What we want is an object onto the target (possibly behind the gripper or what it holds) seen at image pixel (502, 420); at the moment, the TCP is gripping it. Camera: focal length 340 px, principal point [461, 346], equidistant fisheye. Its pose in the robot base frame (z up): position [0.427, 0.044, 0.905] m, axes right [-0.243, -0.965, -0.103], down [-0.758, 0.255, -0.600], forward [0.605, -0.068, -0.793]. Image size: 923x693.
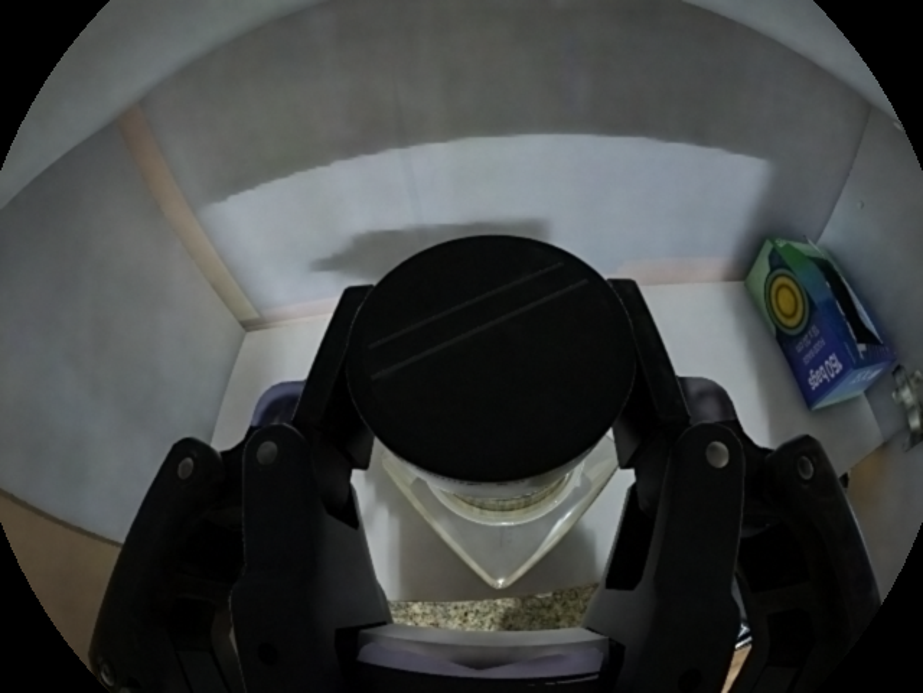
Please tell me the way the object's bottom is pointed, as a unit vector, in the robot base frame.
[0.05, -0.02, -1.00]
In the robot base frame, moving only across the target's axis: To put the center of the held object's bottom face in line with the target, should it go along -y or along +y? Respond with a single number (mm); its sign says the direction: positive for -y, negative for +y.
2.2
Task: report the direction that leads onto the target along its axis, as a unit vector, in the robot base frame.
[0.00, 0.00, -1.00]
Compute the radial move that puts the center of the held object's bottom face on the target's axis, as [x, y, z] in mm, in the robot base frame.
[-0.7, -2.2, 0.0]
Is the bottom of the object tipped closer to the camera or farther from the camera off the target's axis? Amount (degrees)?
3 degrees farther
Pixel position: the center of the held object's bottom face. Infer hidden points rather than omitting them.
[492, 377]
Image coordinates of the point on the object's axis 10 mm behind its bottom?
[490, 353]
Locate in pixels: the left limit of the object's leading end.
[376, 379]
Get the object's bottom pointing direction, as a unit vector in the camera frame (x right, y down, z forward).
[0.10, 0.55, 0.83]
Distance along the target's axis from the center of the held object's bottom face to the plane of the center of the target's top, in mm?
23.6 mm
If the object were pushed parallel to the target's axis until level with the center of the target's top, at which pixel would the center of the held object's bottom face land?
[494, 420]
